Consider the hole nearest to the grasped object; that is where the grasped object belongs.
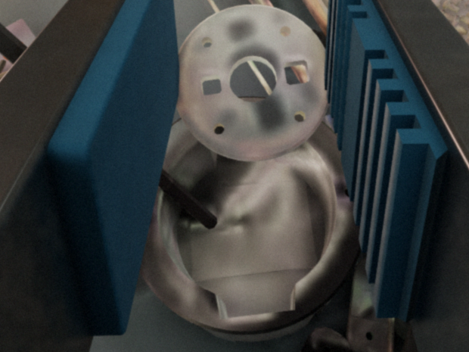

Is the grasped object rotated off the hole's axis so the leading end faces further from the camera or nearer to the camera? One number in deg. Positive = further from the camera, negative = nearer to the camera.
14
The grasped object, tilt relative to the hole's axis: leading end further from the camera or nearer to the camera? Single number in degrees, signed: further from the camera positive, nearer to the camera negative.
14
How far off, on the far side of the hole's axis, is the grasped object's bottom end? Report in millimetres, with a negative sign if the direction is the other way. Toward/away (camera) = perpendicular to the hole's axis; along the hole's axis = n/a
10.2
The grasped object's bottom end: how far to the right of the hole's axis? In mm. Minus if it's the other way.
3.4
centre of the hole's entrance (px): [247, 203]
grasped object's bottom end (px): [252, 83]
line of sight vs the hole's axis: 15 degrees
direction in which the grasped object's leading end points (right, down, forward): [-0.03, 0.24, 0.97]
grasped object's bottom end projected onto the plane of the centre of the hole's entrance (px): [258, 156]
